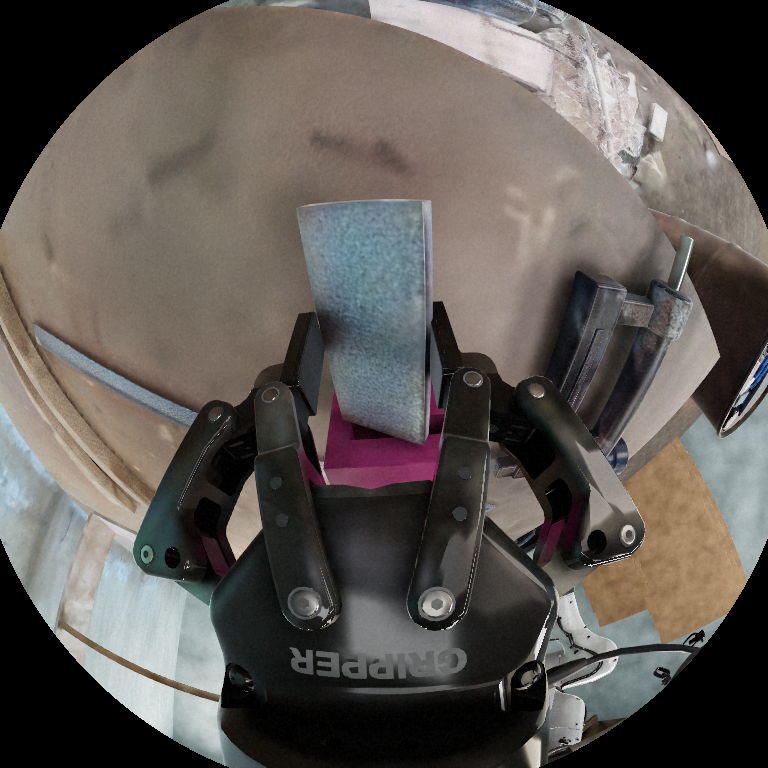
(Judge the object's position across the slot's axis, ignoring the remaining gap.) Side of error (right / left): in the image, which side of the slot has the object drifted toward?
Left
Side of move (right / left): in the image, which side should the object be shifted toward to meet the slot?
Right
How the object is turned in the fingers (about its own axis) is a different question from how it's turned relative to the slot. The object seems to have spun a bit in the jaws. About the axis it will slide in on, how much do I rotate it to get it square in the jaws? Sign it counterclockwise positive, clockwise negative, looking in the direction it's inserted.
27°
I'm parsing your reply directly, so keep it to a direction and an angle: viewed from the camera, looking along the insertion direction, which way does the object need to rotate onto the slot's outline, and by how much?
counterclockwise 27°
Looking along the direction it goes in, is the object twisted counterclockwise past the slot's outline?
No.
